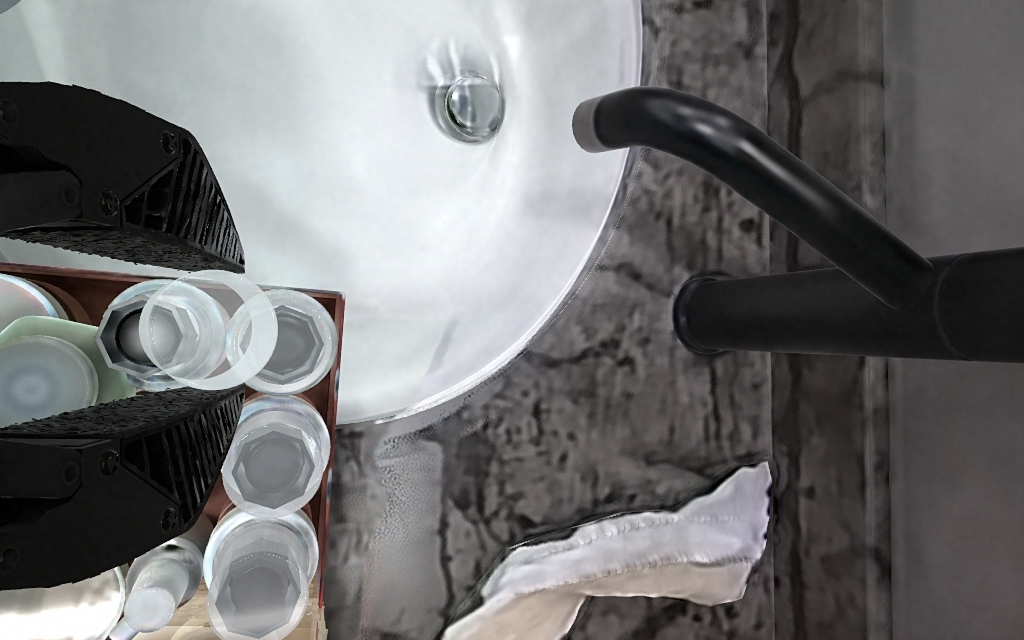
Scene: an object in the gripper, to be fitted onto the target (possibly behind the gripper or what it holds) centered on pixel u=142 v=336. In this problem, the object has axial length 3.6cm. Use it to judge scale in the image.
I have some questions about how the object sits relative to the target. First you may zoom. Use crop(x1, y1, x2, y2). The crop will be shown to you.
crop(0, 220, 310, 530)
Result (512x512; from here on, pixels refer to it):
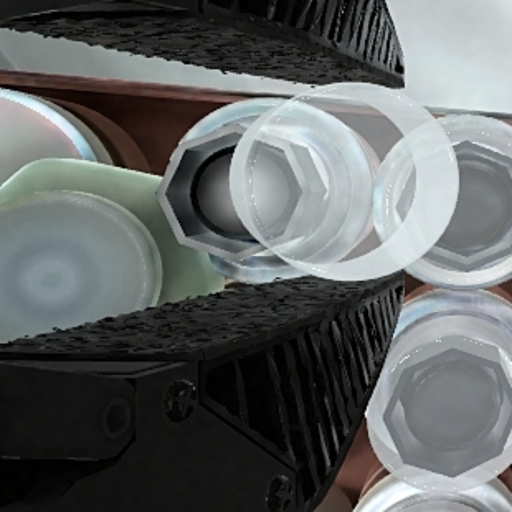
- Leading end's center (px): [326, 178]
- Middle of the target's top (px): [234, 193]
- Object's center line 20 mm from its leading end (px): [342, 180]
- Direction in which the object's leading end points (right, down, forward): [-0.54, 0.00, 0.84]
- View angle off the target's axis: 10 degrees
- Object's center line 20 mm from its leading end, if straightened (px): [311, 178]
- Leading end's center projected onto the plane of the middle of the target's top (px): [333, 179]

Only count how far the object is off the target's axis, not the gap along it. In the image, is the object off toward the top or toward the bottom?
Top

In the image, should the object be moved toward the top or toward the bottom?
Bottom

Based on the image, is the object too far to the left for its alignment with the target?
No

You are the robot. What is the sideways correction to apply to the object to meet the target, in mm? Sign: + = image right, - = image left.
-17 mm

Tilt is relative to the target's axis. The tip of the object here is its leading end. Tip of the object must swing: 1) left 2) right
2
